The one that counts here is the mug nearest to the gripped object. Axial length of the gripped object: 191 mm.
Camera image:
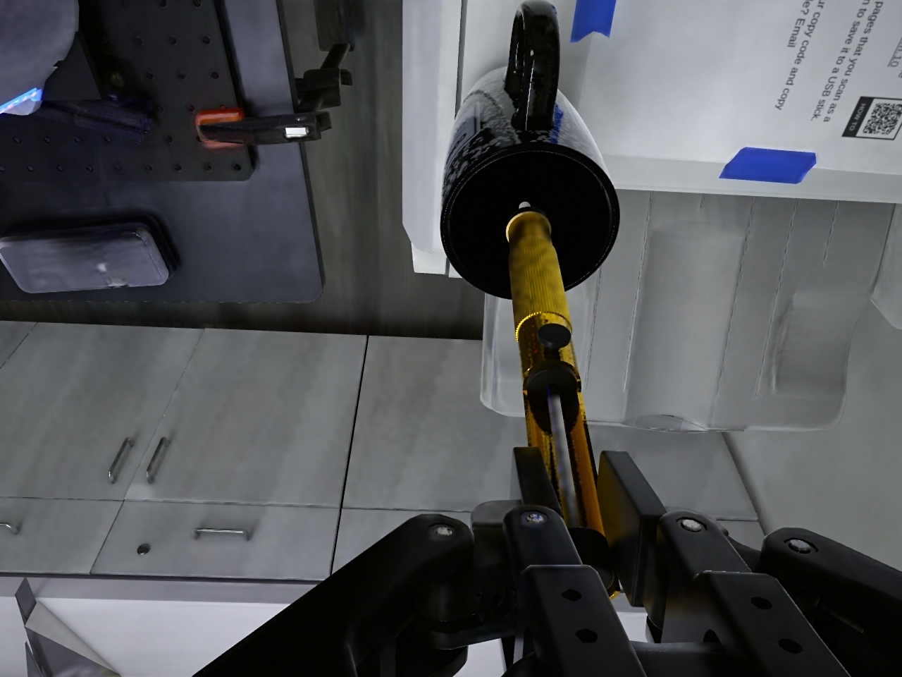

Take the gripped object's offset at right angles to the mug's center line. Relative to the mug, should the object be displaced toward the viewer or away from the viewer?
Away from the viewer
